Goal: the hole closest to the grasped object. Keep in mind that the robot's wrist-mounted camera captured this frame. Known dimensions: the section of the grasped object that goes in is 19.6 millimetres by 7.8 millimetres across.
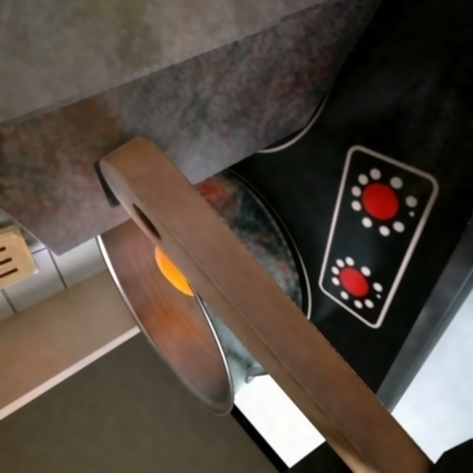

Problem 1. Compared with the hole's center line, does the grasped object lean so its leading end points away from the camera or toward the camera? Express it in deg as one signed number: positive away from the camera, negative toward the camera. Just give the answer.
-3
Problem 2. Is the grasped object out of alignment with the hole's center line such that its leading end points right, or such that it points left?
left
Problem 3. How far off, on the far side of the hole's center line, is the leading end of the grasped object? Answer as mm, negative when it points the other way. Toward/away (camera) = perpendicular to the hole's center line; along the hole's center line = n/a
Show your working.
Leading end at (117, 155), hole at (126, 177)
Gap along the axis ≈ 1.9 mm
Pushed straight in, it lands at (112, 147)
Its miss has a component of 33.3 px toward the camera
Scale that way ≈ 2.51 px/mm
Offset = 33.3 / 2.51 = 13.3 mm
So: -13.3
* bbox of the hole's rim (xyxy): [92, 137, 151, 209]
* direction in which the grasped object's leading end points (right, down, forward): [-0.66, -0.75, 0.08]
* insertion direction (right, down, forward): [-0.56, -0.81, 0.15]
